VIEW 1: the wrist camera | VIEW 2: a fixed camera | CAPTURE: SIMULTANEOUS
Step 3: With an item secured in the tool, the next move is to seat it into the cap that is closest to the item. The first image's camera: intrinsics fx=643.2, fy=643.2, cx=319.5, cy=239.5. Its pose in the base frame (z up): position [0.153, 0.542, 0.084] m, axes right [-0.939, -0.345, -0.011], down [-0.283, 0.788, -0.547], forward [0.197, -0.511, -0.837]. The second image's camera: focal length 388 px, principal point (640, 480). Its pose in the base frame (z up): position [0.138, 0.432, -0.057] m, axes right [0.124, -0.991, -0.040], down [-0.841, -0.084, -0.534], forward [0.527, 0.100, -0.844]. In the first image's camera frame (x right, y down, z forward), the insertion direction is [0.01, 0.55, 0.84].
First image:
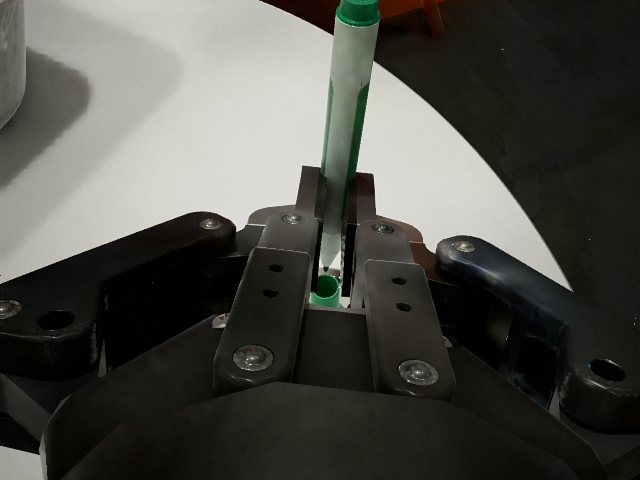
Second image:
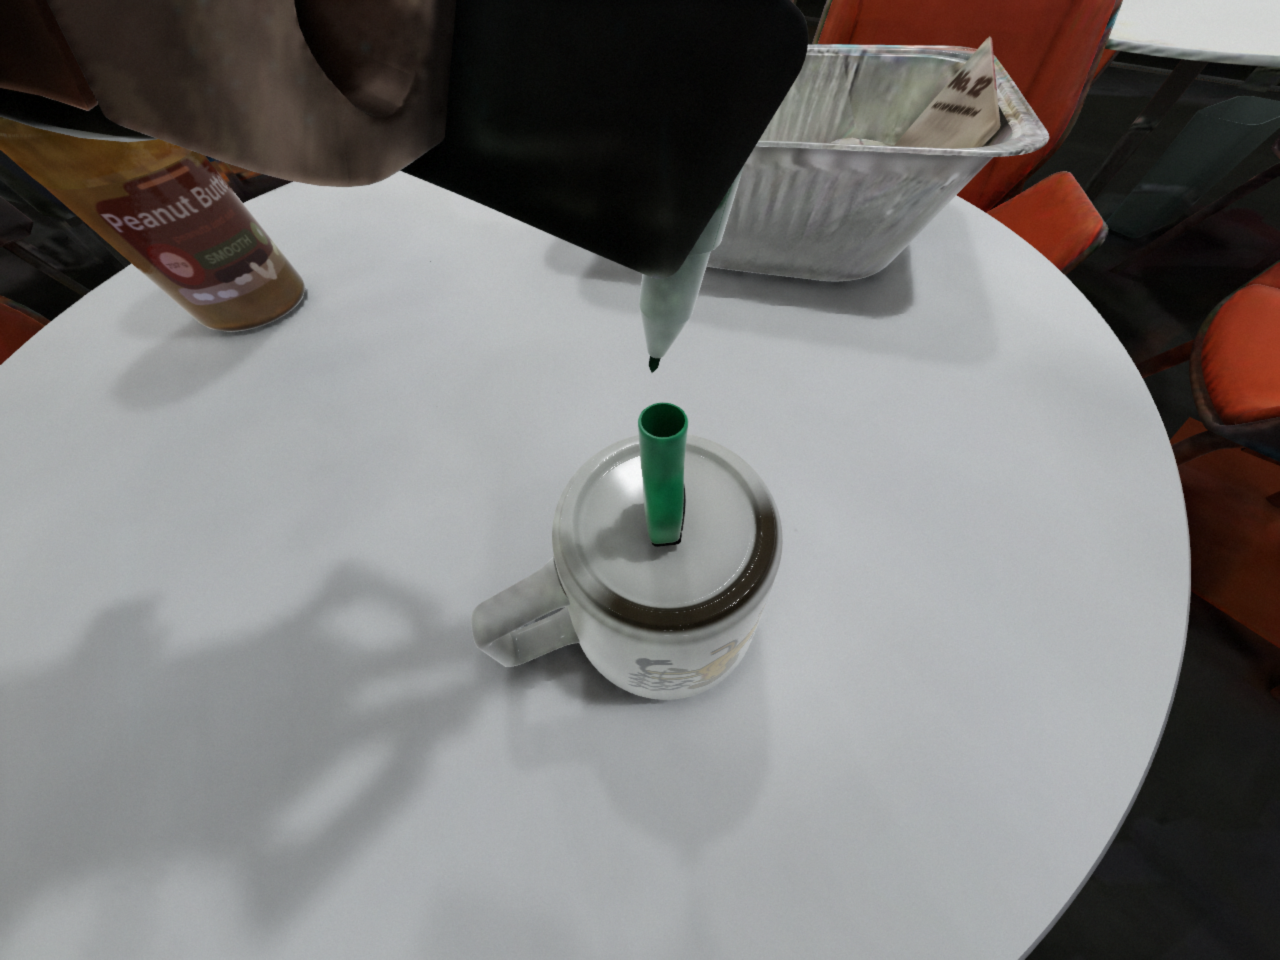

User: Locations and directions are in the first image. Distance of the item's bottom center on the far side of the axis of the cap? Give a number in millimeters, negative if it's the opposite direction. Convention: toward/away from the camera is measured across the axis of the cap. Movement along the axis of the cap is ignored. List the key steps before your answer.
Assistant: The first image: bottom at (325, 272), cap at (324, 286)
The second image: bottom at (651, 373), cap at (663, 420)
Let g be the gap along the axis, d the offset away from the first image's camera, and s the offset to the right in the first image
s ≈ 0.2 mm
In the first image it looks 4.6 mm out along the axis: 0.49 g + 0.87 d = 4.6
In the second image it looks 8.4 mm out along the axis: 0.66 g + 0.2 d - 0.73 s = 8.4
Solving: g = 13.7 mm, d = -2.4 mm
Answer: -2.4
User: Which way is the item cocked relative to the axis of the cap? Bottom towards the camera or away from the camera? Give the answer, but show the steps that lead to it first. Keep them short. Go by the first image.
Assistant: If it were straight, the item would be seen about 30° from end-on
It's seen about 39° from end-on
Its rear end leans 39 - 30 = 9° away from the camera, so its bottom points towards the camera
Answer: towards
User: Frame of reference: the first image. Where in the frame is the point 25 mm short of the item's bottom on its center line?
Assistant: (331, 222)
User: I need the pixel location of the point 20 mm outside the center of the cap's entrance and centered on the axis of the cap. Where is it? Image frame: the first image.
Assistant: (324, 257)
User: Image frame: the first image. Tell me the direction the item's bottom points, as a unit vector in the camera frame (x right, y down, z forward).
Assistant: [-0.07, 0.67, 0.74]
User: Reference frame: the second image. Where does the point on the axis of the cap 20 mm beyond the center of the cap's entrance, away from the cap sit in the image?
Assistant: (664, 341)
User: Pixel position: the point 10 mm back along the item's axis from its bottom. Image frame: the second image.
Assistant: (661, 328)
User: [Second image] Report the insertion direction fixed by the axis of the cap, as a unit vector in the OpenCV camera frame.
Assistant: [0.04, 0.53, 0.84]
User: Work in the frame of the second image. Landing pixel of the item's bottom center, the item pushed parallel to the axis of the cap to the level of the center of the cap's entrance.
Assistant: (652, 423)
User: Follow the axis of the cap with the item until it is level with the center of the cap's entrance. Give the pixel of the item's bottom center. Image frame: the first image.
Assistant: (325, 292)
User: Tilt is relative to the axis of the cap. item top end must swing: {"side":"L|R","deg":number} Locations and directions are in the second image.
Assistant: {"side":"L","deg":10}
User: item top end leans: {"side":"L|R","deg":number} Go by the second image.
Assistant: {"side":"R","deg":10}
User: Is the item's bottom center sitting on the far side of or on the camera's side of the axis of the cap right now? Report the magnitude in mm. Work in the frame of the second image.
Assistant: 0.8 mm to the camera's side
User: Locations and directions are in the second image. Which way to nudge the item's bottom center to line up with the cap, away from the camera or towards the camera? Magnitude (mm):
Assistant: 0.8 mm away
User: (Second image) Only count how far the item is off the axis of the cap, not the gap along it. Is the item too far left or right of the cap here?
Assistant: left
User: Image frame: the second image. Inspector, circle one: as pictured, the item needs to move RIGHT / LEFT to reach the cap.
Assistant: Right
